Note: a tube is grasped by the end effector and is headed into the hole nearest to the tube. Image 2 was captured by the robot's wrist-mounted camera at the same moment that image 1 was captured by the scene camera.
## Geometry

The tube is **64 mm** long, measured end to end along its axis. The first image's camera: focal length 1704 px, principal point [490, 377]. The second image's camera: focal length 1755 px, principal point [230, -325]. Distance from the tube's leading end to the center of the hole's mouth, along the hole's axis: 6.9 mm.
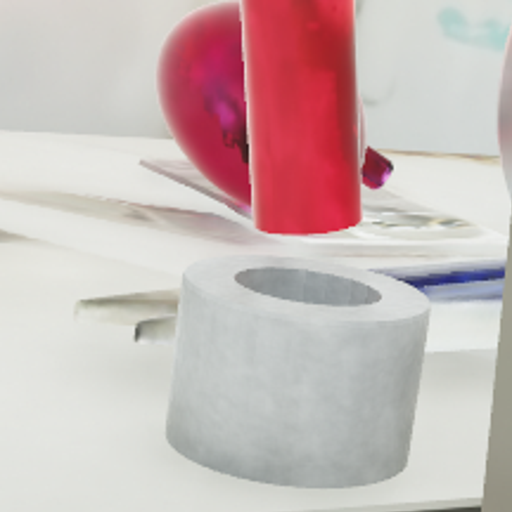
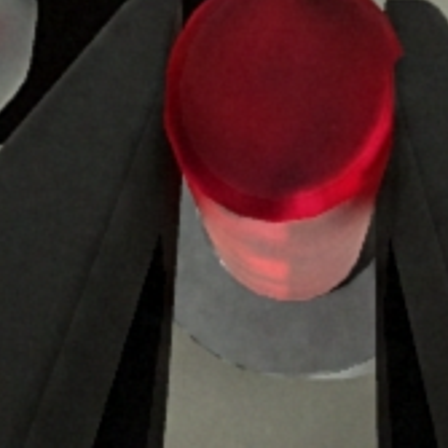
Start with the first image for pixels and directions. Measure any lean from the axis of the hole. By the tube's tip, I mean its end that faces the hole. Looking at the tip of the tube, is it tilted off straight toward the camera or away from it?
Away
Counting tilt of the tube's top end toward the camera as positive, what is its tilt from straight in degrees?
3°
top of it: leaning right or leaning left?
left
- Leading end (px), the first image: [307, 226]
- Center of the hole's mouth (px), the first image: [308, 286]
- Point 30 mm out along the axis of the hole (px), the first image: [340, 43]
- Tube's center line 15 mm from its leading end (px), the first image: [307, 106]
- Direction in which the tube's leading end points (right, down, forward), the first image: [-0.04, 0.94, 0.34]
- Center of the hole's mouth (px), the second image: [292, 198]
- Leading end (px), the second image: [287, 225]
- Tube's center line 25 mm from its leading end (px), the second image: [271, 184]
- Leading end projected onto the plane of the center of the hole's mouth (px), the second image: [300, 232]
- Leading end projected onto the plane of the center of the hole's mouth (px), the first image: [300, 279]
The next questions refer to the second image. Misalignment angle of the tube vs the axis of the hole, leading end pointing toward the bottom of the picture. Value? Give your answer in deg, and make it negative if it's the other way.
+2
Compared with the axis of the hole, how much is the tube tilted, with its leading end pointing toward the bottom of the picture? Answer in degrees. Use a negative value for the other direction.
+2
